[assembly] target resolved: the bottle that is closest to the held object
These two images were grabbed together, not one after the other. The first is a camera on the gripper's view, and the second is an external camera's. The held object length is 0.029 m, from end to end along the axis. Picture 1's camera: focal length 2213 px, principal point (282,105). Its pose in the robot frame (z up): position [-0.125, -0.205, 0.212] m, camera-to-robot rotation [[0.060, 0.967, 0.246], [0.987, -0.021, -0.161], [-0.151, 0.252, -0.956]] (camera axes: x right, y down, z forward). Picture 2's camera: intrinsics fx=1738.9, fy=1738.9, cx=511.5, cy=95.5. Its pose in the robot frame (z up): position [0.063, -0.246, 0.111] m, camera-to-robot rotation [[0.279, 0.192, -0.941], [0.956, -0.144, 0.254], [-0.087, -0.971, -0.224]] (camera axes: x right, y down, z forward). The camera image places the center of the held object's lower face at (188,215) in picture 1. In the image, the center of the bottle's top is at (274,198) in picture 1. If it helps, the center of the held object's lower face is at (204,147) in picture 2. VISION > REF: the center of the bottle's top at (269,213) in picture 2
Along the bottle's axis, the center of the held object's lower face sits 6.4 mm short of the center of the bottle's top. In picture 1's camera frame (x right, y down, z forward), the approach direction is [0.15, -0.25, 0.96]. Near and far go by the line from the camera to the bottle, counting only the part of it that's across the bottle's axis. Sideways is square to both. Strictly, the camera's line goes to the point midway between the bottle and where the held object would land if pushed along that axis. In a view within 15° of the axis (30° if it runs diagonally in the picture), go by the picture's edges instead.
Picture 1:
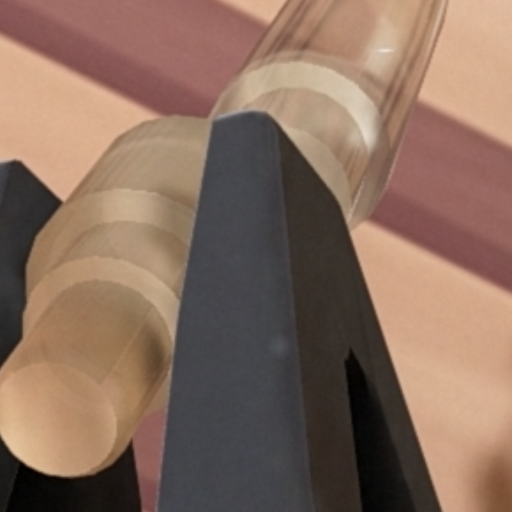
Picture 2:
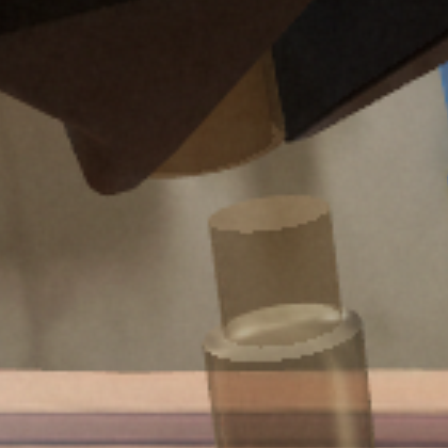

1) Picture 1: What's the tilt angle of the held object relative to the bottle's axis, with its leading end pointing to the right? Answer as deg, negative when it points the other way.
+1
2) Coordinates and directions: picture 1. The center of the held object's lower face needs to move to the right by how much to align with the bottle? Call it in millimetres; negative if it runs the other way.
+4.4
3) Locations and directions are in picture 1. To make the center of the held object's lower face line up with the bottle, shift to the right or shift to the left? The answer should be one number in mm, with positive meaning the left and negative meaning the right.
-4.4
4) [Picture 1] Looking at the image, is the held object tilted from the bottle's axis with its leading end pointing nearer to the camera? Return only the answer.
yes
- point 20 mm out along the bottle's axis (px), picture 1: (222,296)
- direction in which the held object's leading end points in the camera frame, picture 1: [0.21, -0.33, 0.92]
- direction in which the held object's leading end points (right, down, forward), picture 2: [0.13, 0.94, 0.32]
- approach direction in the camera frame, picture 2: [0.09, 0.97, 0.22]
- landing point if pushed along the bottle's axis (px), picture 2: (214,219)
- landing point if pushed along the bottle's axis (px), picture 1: (206,187)
